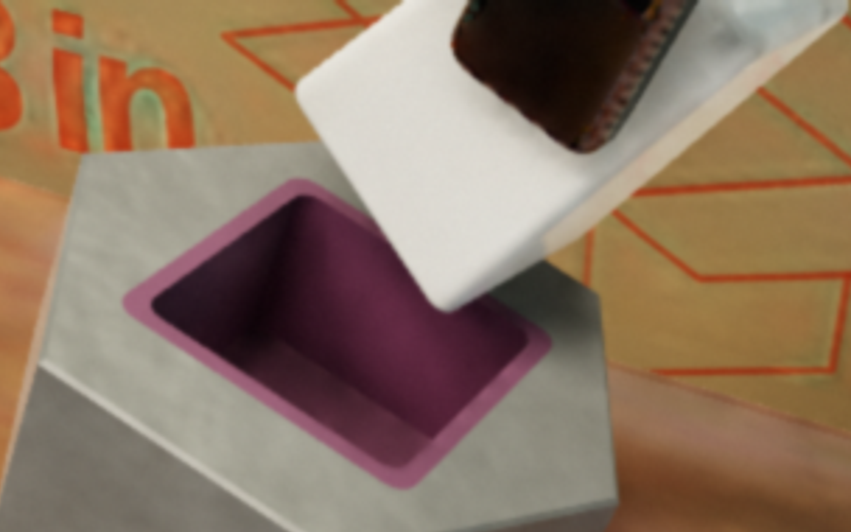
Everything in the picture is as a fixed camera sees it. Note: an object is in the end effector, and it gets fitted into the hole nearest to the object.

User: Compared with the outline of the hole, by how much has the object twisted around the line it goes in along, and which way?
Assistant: Clockwise, 8.2°.
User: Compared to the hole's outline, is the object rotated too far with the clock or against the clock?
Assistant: with
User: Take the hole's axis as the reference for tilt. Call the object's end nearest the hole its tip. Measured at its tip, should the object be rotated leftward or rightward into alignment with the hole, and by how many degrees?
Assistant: Rightward, 21.7°
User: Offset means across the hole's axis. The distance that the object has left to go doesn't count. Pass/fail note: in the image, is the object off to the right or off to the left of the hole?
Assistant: Off to the right
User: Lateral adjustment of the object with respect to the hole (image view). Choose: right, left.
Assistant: Left
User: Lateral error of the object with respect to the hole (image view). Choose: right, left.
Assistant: Right
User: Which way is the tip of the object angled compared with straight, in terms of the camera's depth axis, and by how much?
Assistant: Away from the camera, 9.9°
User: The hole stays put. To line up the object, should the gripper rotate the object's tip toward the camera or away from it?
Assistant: Rotate the tip 9.9° toward the camera.
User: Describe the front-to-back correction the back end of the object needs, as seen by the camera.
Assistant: Leaning away from the camera
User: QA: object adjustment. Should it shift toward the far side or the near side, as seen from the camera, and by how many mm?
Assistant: Near side, 25 mm
